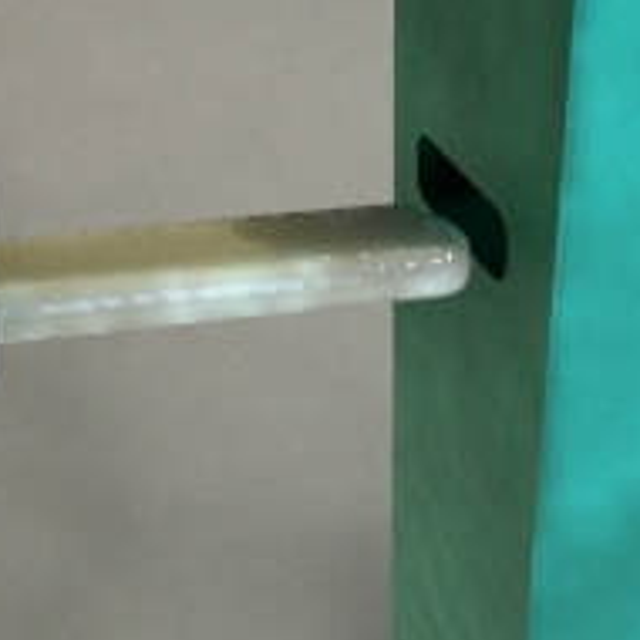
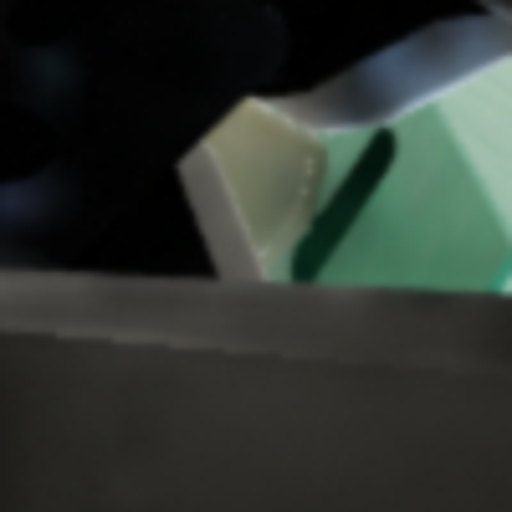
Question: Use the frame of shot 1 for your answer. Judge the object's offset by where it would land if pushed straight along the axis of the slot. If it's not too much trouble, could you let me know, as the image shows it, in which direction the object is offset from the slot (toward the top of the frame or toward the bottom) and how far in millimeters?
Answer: Toward the bottom of the frame, 2.3 mm
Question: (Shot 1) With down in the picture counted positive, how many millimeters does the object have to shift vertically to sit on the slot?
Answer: -2.3 mm
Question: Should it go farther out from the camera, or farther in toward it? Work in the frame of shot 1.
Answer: Farther out from the camera, 1.4 mm.
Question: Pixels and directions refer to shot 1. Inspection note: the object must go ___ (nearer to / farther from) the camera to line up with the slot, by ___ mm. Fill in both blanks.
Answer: Farther from, 1.4 mm
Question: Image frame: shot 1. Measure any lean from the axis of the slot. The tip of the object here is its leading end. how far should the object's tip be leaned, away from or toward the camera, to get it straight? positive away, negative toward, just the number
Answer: -2°
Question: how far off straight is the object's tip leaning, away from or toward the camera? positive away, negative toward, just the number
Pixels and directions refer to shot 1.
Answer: +2°
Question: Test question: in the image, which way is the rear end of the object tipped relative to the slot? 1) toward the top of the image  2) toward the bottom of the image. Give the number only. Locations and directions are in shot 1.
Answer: 1
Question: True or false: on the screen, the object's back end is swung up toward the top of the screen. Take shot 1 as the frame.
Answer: True
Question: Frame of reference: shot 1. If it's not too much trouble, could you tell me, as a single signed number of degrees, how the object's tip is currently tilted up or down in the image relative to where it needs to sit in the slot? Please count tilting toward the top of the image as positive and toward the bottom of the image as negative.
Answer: -6°
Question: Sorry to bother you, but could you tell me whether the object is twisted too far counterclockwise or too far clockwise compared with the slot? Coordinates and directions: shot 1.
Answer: Counterclockwise
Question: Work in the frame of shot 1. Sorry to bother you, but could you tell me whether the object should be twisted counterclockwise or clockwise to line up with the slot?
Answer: Clockwise
